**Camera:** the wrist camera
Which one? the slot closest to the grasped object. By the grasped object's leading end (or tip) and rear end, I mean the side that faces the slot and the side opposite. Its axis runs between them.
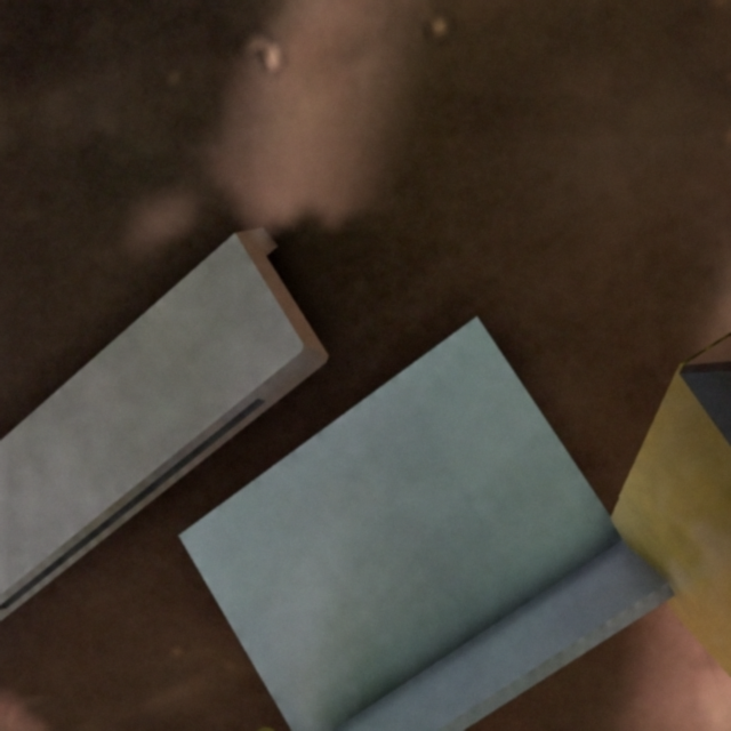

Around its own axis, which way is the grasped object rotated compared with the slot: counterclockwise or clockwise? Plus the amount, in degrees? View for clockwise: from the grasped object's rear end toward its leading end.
clockwise, 5.1°
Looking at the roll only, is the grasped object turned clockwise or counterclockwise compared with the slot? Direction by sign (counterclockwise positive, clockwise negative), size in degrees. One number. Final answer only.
-5.1
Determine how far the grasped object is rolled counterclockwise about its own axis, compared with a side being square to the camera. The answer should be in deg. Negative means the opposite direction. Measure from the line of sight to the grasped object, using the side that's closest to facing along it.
13.7
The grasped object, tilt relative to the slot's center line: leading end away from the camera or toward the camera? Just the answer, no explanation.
toward
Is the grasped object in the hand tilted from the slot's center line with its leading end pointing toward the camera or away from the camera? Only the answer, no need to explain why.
toward
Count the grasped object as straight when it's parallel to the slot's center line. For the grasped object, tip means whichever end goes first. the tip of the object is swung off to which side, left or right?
left
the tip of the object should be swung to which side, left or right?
right
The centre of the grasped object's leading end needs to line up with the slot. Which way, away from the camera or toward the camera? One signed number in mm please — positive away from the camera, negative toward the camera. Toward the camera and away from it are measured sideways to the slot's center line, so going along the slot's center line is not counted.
9.1
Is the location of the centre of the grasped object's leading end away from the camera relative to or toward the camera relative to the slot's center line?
toward
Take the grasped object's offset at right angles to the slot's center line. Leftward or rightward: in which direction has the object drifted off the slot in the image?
Rightward
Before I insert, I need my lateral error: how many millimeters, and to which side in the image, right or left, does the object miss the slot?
31.1 mm, right
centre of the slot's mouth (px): (122, 511)
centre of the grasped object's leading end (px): (323, 429)
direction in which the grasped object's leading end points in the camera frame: [-0.58, -0.81, 0.11]
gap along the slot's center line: 6.5 mm
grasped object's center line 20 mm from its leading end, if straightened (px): (393, 549)
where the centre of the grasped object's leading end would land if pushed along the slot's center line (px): (302, 395)
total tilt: 15.6°
